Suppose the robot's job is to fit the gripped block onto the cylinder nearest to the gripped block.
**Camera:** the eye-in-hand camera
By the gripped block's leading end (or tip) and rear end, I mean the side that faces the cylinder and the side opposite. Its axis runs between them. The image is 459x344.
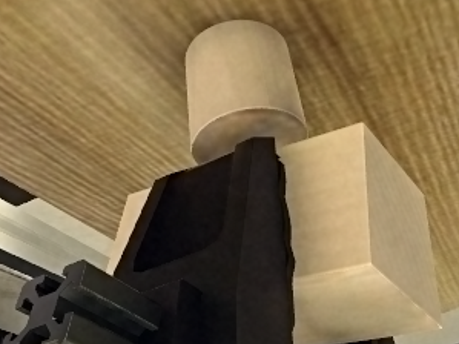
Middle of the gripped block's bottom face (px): (272, 194)
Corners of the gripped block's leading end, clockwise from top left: (127, 193), (366, 119), (424, 194), (204, 248)
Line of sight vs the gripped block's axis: 59°
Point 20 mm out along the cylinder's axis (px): (262, 220)
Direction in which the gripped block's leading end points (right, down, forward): [0.05, -0.71, 0.71]
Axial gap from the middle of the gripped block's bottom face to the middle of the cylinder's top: 14.0 mm
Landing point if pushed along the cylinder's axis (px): (264, 144)
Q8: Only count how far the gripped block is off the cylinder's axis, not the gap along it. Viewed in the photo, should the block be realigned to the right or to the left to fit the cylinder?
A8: Left
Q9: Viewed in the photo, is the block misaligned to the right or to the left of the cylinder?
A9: Right
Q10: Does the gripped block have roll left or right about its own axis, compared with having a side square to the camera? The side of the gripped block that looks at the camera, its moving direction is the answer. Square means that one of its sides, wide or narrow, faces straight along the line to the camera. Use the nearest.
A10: Left
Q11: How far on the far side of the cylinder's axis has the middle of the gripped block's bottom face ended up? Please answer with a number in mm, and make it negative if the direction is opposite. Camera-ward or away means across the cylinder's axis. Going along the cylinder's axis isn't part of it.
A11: +0.1
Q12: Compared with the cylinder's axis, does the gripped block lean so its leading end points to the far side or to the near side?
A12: Far side
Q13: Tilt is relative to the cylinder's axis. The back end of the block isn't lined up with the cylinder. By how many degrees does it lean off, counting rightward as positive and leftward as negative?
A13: -14°
